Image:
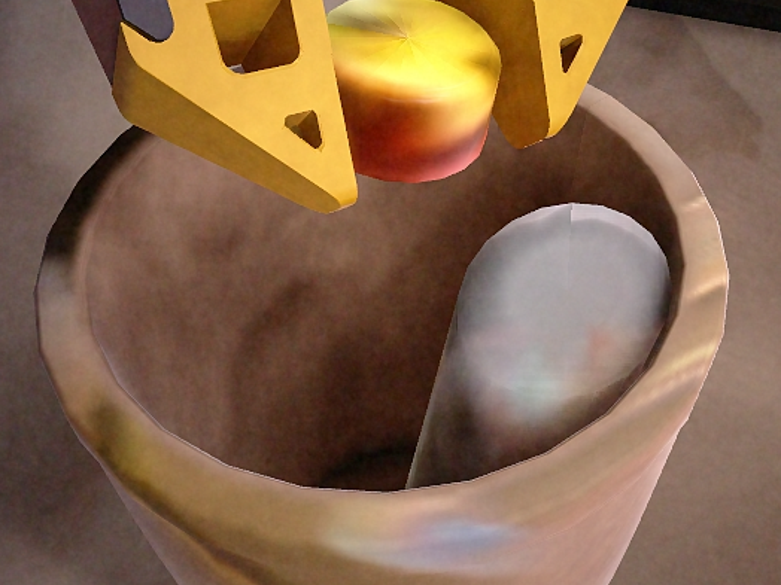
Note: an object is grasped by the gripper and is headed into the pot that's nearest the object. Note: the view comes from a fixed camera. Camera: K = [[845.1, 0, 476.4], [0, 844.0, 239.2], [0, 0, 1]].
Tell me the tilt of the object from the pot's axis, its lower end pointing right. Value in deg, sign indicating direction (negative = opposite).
-8
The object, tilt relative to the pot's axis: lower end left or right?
Left
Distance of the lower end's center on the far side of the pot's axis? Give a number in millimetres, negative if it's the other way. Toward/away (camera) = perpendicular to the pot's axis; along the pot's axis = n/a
+0.7
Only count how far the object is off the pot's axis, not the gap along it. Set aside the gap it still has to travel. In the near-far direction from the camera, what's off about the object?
It's too far from the camera.
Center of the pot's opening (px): x=390, y=221
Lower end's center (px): x=397, y=122
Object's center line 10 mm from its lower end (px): x=403, y=74
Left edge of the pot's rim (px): x=88, y=236
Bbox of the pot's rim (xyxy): [84, 56, 681, 489]
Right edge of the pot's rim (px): x=674, y=207
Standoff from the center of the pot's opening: 23.3 mm
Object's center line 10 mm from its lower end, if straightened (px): x=395, y=74
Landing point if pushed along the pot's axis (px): x=401, y=218
